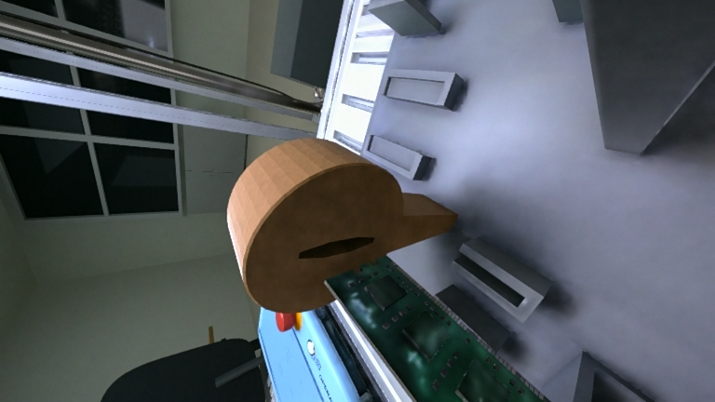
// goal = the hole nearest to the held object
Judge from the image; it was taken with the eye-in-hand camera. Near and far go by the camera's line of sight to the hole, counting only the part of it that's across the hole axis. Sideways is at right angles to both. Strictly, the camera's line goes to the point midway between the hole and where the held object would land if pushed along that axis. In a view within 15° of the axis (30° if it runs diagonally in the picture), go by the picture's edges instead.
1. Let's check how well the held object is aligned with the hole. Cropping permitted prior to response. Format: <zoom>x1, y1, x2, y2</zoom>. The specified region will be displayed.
<zoom>260, 102, 560, 402</zoom>
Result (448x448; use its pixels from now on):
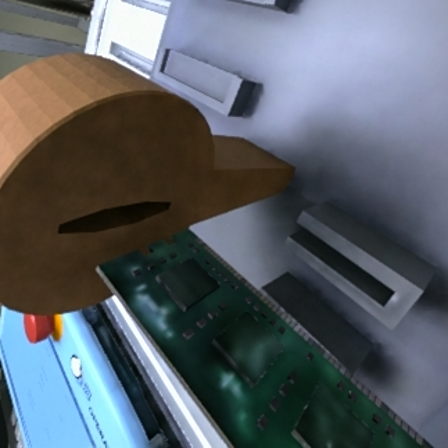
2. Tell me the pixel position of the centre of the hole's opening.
(121, 216)
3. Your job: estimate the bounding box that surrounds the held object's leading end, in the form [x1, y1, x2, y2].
[96, 228, 188, 269]
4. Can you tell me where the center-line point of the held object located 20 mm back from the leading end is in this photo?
(215, 315)
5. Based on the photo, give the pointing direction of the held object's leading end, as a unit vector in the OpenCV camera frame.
[-0.63, -0.48, 0.61]
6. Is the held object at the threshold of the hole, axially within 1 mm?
No
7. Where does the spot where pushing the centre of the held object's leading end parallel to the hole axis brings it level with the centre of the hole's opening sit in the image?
(128, 221)
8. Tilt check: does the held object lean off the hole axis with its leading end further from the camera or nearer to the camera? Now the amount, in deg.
4° nearer
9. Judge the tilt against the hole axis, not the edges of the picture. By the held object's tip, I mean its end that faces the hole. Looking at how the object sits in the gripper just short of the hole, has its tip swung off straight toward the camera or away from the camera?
Its tip has swung 4° toward the camera.
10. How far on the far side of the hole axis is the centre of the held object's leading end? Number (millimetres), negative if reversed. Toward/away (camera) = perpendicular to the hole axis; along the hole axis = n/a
3.3
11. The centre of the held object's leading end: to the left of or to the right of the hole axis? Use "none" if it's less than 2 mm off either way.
none
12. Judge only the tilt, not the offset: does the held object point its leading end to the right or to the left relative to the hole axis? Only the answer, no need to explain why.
Left
